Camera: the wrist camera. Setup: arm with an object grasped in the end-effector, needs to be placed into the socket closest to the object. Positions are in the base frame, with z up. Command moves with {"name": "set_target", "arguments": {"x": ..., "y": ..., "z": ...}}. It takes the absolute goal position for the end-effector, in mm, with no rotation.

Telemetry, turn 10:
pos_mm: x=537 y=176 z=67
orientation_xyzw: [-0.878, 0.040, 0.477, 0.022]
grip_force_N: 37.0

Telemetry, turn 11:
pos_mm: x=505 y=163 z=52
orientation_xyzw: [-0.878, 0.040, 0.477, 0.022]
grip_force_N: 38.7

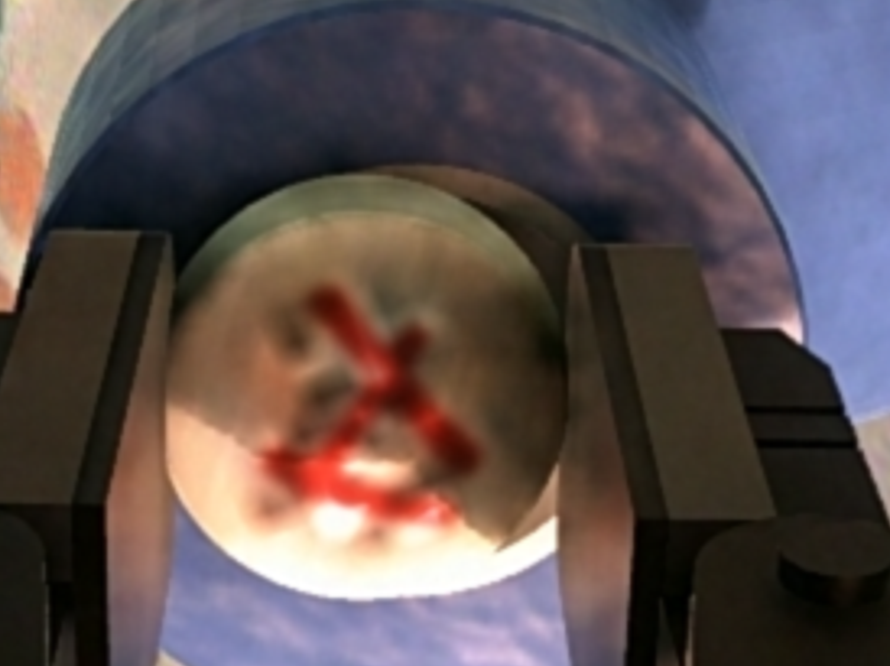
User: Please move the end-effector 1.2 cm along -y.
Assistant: {"name": "set_target", "arguments": {"x": 505, "y": 151, "z": 52}}
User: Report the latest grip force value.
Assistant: 38.7 N
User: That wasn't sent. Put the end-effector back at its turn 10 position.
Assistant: {"name": "set_target", "arguments": {"x": 537, "y": 176, "z": 67}}
